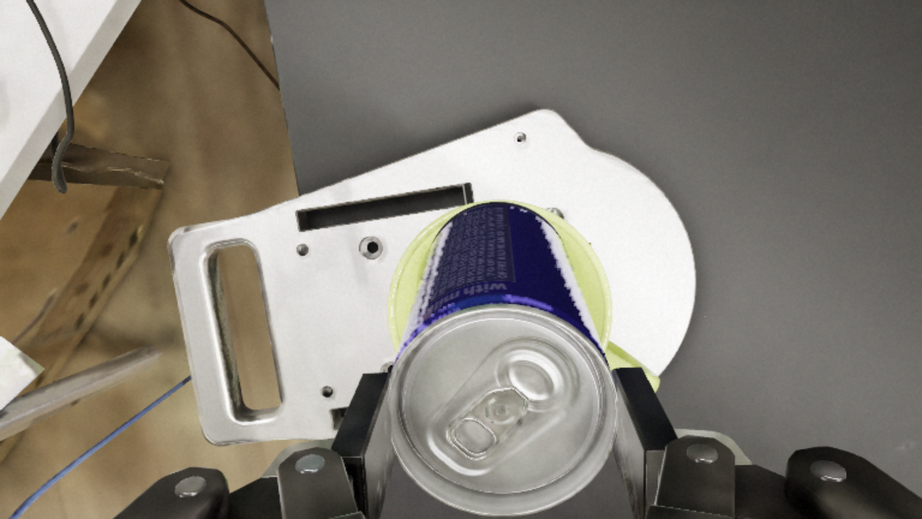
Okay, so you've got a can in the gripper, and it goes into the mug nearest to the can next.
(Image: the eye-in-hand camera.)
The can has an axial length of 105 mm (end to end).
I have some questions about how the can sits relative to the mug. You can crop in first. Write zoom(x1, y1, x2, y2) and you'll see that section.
zoom(320, 19, 820, 519)
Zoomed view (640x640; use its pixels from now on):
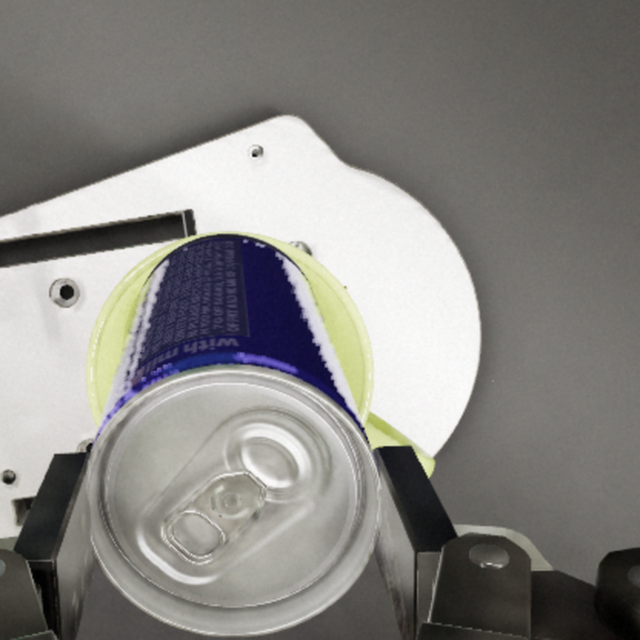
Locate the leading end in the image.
x=226, y=322
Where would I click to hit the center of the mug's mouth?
x=229, y=376
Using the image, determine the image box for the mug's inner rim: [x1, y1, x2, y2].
[95, 241, 364, 507]
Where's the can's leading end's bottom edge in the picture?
x=226, y=406
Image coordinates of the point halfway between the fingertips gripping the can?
x=230, y=487
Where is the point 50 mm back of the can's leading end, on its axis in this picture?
x=228, y=389
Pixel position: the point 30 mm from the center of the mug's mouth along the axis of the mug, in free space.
x=232, y=392
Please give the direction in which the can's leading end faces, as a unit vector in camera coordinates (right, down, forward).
[0.04, -0.29, 0.96]
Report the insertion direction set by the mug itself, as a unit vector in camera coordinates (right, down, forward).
[0.03, -0.07, 1.00]
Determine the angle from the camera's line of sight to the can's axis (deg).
18.0 deg
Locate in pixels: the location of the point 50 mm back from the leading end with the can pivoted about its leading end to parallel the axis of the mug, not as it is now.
x=232, y=340
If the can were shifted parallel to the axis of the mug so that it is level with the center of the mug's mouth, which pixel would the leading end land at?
x=225, y=319
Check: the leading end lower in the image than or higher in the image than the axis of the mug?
Higher
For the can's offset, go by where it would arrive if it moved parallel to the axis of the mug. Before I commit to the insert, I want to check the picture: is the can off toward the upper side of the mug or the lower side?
It's off toward the upper side in the picture.
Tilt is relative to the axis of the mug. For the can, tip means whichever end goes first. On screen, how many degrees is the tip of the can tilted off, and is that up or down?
13.2°, up
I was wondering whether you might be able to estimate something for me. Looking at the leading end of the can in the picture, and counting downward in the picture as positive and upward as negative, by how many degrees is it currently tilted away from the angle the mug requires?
-13.2°
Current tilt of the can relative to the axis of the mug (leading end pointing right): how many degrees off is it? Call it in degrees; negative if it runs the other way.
0.9
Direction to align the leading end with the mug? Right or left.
Right
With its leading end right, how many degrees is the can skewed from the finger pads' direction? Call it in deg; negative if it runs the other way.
0.3
